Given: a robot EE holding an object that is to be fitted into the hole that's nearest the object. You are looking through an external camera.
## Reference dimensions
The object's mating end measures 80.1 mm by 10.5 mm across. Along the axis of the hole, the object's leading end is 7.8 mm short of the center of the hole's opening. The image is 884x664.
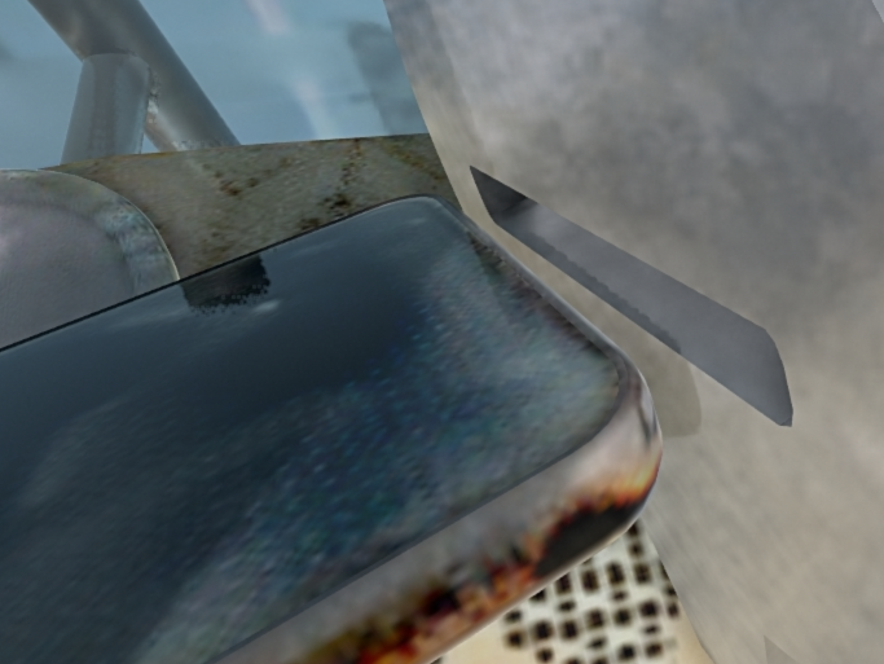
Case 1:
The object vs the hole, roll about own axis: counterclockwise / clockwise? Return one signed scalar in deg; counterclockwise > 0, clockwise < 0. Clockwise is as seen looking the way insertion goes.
-0.6

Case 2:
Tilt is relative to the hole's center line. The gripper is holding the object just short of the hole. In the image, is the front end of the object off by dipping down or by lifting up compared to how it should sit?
down

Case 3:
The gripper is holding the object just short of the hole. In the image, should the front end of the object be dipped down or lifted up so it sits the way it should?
up

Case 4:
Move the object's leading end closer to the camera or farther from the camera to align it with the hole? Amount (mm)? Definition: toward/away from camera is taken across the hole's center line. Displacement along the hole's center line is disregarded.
Farther, 0.1 mm

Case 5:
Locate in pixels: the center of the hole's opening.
(577, 255)

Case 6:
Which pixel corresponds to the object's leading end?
(525, 280)

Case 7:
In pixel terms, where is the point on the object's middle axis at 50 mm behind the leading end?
(84, 485)

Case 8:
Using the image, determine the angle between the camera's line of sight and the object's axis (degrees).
78.0°

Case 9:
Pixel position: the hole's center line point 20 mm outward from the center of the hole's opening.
(438, 328)

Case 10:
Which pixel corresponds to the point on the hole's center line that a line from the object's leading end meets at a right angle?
(526, 282)

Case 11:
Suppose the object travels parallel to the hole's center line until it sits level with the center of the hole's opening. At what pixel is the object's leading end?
(576, 253)
